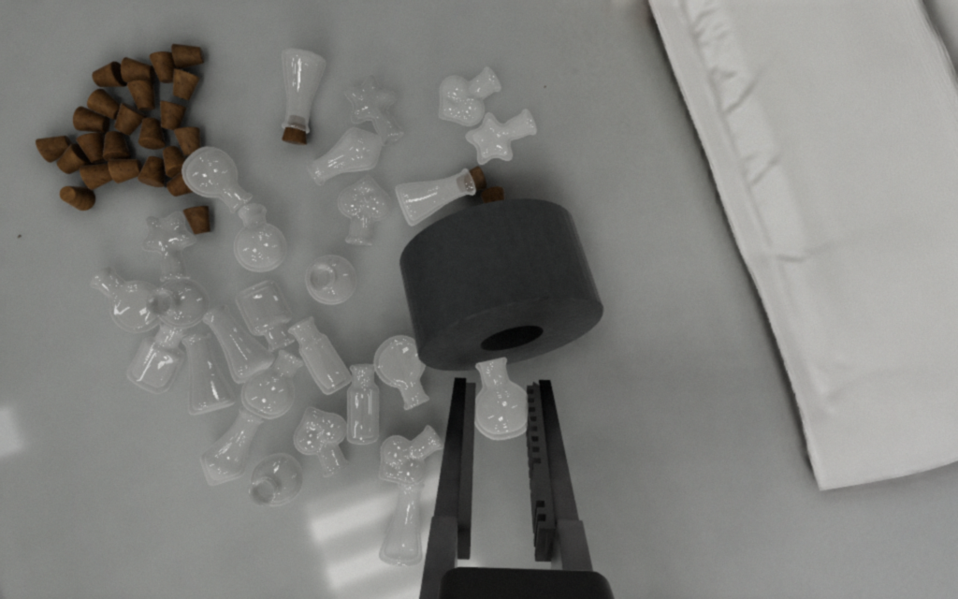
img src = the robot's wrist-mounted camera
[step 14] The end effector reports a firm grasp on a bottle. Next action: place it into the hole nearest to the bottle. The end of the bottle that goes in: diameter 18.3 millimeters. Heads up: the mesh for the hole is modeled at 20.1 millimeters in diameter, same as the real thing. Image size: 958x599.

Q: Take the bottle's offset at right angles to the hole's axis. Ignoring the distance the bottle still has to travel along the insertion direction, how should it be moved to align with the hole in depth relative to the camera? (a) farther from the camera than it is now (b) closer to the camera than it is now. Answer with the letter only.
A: b

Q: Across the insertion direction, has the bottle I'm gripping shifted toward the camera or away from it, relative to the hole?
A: It has shifted away from the camera.

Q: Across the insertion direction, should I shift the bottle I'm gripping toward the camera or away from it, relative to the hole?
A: I should shift it toward the camera.

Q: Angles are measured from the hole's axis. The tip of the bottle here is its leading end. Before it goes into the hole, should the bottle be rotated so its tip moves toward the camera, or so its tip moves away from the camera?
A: It should be rotated so its tip moves away from the camera.

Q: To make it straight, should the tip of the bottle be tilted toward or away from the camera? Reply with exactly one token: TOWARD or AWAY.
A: AWAY

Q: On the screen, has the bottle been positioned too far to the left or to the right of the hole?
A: It has been positioned too far to the left.

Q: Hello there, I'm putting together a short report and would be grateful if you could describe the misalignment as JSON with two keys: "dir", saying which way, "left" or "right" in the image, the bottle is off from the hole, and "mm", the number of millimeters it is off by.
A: {"dir": "left", "mm": 8.1}
